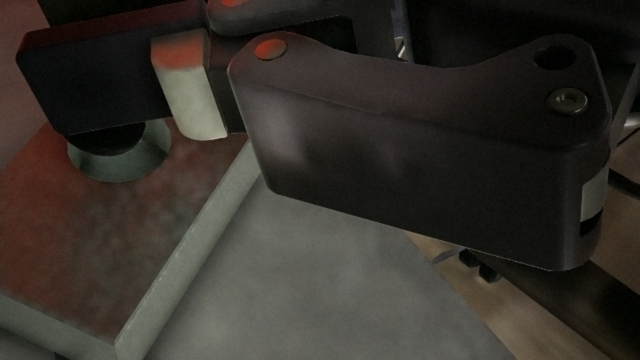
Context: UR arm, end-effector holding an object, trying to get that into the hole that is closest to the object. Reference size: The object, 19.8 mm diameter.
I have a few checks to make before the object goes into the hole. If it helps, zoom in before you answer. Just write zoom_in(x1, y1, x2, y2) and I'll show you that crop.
zoom_in(0, 0, 280, 280)
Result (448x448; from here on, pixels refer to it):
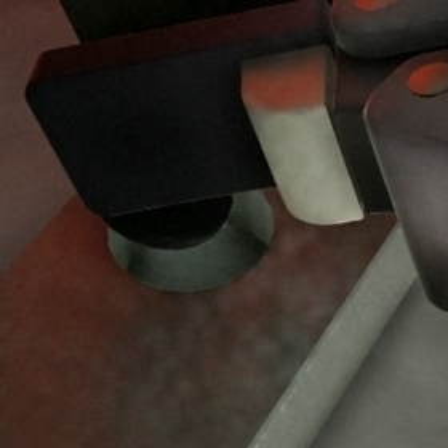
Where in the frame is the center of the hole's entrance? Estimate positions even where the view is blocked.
[191, 227]
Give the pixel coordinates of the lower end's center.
[159, 199]
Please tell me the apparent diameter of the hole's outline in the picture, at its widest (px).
166 px
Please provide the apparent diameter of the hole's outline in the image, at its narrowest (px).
123 px
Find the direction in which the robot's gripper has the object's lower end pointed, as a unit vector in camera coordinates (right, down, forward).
[-0.39, 0.61, 0.69]
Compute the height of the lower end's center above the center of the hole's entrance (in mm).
3.8 mm
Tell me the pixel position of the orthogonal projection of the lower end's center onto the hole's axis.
[188, 210]
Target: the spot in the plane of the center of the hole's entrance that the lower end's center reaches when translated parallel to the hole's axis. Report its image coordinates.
[163, 216]
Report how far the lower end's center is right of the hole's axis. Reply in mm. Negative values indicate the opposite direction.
-3.6
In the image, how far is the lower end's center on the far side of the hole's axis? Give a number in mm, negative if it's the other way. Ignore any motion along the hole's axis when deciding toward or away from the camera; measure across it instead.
+3.0
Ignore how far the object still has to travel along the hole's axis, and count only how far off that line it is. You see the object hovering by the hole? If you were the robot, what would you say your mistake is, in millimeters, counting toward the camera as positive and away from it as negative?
-3.0 mm
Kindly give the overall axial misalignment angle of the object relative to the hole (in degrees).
18.8 degrees
